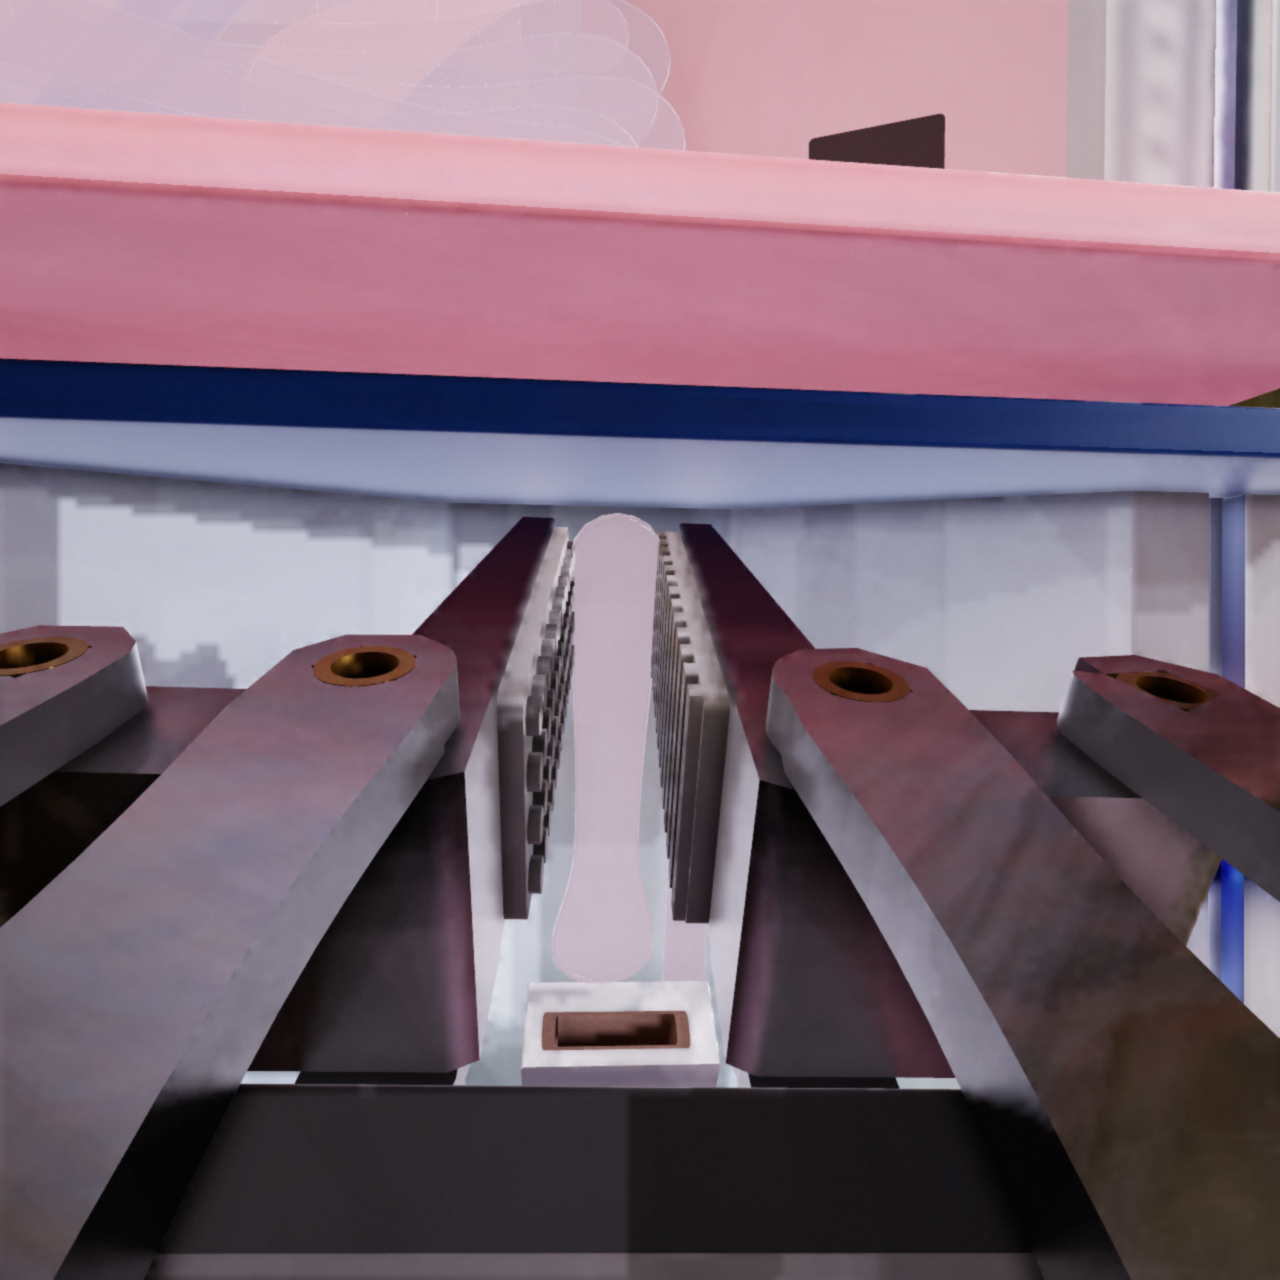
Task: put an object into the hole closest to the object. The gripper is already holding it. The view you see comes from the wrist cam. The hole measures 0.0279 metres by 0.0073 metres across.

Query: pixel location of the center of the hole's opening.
[616, 1029]

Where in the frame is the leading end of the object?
[601, 981]

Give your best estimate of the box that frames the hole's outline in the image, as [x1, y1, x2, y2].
[554, 1013, 677, 1046]

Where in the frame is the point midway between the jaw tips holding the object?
[614, 606]

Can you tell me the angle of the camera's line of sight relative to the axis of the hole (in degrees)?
30°

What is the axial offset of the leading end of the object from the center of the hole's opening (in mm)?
7.1 mm

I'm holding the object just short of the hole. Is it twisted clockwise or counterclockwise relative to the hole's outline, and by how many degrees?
Counterclockwise, 2 degrees.

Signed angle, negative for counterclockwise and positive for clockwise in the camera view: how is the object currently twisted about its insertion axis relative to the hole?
-2°

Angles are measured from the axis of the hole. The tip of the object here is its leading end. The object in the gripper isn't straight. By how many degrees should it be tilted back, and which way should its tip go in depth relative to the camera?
5°, tip toward the camera

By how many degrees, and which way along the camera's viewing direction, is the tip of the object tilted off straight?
5° away from the camera

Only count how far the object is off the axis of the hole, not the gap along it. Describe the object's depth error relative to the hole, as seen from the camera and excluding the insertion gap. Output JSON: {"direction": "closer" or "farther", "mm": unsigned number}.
{"direction": "farther", "mm": 7.1}

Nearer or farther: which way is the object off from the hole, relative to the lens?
Farther

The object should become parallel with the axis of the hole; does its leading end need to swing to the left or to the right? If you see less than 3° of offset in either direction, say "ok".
ok

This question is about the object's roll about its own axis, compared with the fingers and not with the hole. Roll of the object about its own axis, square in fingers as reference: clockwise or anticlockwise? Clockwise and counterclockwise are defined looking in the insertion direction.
Anticlockwise

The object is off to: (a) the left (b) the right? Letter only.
a

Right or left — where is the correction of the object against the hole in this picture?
Right

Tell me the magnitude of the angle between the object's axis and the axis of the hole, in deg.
5°
